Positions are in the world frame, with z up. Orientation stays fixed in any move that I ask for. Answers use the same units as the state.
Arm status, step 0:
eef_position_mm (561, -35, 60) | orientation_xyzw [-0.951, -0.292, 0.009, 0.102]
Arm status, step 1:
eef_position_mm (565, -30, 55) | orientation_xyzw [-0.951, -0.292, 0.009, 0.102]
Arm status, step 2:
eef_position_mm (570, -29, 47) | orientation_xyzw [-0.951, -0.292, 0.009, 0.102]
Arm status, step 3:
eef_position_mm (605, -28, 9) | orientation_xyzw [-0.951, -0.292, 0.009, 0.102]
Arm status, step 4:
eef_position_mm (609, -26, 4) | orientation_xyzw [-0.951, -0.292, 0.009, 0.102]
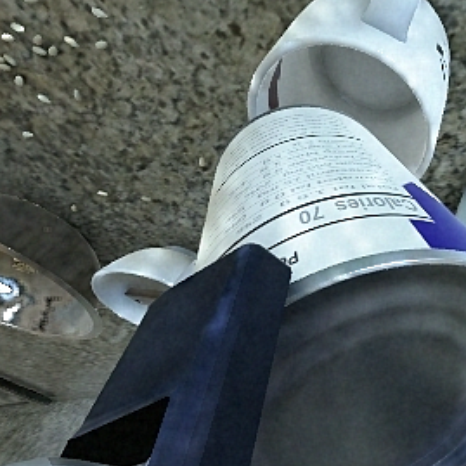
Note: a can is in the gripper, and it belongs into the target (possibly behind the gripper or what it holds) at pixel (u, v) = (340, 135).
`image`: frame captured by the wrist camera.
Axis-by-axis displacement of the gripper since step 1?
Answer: (44, 4, -51)
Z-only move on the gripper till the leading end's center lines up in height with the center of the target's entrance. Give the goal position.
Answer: (609, -26, -24)
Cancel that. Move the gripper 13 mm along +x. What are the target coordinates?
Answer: (622, -26, 4)
